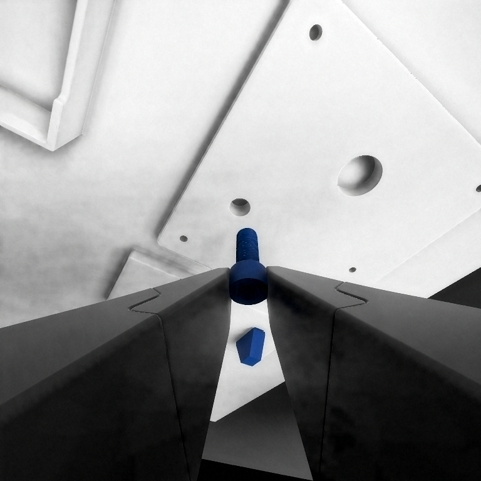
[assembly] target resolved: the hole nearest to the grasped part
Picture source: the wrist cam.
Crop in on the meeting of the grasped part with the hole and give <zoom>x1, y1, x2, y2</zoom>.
<zoom>170, 180, 300, 310</zoom>
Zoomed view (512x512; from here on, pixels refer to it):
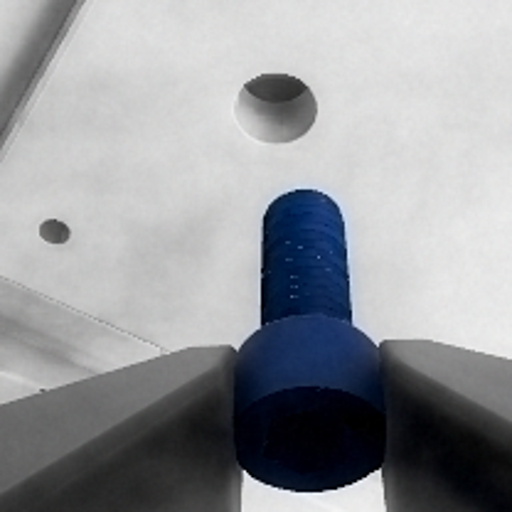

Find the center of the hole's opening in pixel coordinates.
[275, 110]

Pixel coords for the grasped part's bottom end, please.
[303, 222]

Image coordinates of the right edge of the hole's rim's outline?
[316, 110]

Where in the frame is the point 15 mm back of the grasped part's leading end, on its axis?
[306, 327]

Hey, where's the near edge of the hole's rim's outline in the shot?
[274, 74]

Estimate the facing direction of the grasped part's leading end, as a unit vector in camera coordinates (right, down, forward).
[0.00, -0.62, 0.79]

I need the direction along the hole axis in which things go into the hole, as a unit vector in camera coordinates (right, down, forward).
[0.01, -0.62, 0.78]

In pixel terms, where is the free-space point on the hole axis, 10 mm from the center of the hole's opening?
[274, 161]

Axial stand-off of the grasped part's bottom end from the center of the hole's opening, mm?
17.0 mm

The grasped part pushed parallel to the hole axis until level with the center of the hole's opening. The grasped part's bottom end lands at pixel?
[301, 129]

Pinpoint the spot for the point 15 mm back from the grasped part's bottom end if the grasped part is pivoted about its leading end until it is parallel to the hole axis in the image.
[305, 327]

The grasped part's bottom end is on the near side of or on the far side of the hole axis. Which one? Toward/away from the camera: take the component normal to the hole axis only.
far side

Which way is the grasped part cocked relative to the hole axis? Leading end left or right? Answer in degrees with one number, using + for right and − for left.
0

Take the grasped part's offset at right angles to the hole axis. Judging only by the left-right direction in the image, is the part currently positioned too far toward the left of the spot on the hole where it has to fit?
No
